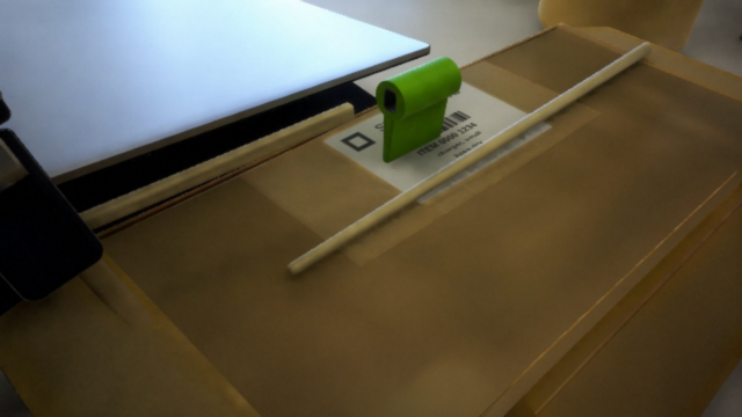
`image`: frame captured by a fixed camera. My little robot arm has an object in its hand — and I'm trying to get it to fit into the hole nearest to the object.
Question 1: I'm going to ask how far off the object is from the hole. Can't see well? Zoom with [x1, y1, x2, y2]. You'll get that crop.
[250, 10, 410, 170]
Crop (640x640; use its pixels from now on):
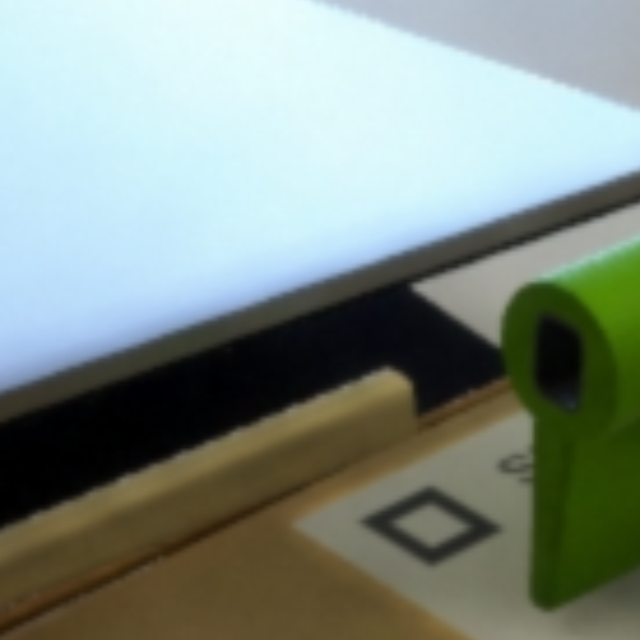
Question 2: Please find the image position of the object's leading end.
(403, 402)
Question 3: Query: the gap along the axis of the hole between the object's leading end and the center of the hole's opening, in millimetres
19
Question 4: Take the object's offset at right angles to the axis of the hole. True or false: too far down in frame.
False
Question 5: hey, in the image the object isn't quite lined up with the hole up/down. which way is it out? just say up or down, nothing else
up
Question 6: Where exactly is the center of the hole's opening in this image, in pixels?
(558, 362)
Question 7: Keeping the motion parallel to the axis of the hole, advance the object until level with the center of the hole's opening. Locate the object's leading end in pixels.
(579, 325)
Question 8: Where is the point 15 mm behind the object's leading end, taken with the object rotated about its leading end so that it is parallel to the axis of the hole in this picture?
(251, 468)
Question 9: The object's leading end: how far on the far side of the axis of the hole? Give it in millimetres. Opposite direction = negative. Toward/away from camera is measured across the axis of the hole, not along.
-4
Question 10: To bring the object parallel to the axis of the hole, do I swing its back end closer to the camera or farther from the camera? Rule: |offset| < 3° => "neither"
Closer
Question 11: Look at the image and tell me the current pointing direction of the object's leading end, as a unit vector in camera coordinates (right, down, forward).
[0.82, -0.40, 0.41]
